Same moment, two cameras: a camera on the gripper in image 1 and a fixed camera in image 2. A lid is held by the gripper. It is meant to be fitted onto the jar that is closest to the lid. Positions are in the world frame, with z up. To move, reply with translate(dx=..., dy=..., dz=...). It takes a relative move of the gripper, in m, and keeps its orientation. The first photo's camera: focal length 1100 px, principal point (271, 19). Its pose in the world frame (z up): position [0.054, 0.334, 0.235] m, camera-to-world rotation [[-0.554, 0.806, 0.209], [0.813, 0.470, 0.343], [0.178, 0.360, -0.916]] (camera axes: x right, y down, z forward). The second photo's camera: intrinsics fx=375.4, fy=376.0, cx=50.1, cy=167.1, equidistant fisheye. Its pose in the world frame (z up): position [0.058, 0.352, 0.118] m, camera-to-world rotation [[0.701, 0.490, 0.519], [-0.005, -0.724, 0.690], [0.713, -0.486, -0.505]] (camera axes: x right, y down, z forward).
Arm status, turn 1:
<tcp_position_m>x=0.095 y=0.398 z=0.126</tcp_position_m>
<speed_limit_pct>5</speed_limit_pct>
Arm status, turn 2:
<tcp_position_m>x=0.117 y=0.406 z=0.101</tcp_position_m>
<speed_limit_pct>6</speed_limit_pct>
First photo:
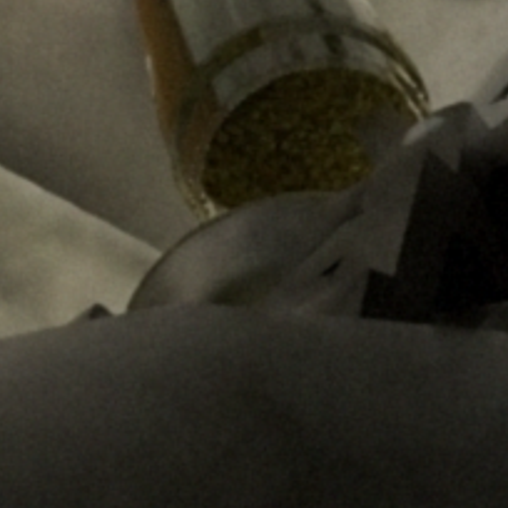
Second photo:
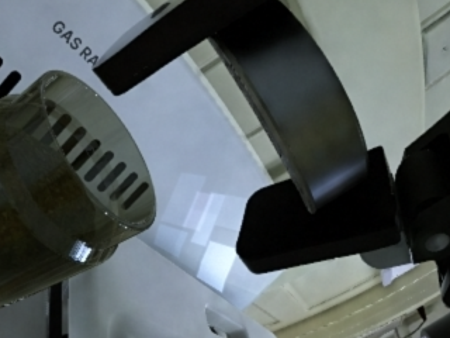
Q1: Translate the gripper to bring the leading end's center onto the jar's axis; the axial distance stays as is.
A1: translate(dx=-0.011, dy=0.005, dz=0.000)

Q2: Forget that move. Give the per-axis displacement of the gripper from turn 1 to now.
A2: x=0.022 y=0.008 z=-0.025
